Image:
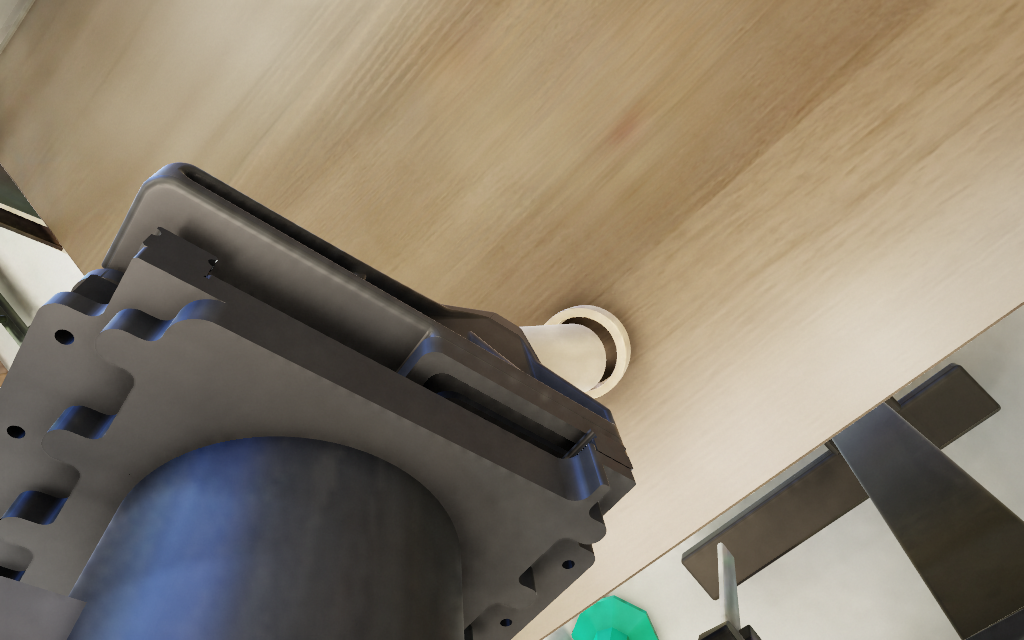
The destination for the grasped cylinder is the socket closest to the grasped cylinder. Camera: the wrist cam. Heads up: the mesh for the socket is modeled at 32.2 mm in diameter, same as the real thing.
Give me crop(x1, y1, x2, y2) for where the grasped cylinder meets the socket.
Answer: crop(480, 250, 640, 410)
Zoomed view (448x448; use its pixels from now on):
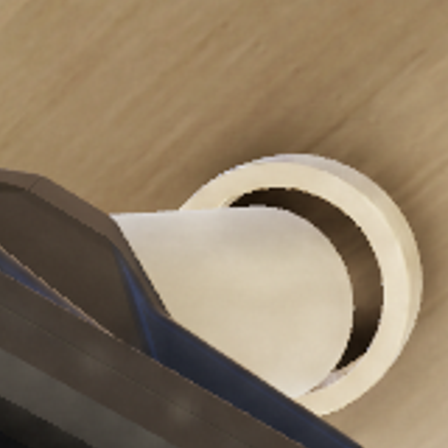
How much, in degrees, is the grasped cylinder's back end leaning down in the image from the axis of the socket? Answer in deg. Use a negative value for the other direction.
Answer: -4.2
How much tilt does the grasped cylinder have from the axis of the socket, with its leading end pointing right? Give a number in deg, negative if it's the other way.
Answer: +11.0
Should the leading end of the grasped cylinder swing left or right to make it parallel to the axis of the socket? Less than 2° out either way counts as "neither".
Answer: left
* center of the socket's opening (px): (278,292)
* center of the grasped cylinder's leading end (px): (261,304)
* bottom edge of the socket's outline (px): (277,395)
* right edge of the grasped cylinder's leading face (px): (355,310)
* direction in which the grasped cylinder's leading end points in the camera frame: [0.48, -0.02, 0.88]
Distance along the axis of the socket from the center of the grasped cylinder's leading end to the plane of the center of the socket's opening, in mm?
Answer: Hard to tell from nearly end-on: probably 0 to 22 mm. A look from the side would help.
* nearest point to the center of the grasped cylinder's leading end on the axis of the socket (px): (262,304)
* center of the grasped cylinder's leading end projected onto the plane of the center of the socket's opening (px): (277,292)
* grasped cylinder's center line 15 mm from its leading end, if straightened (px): (239,321)
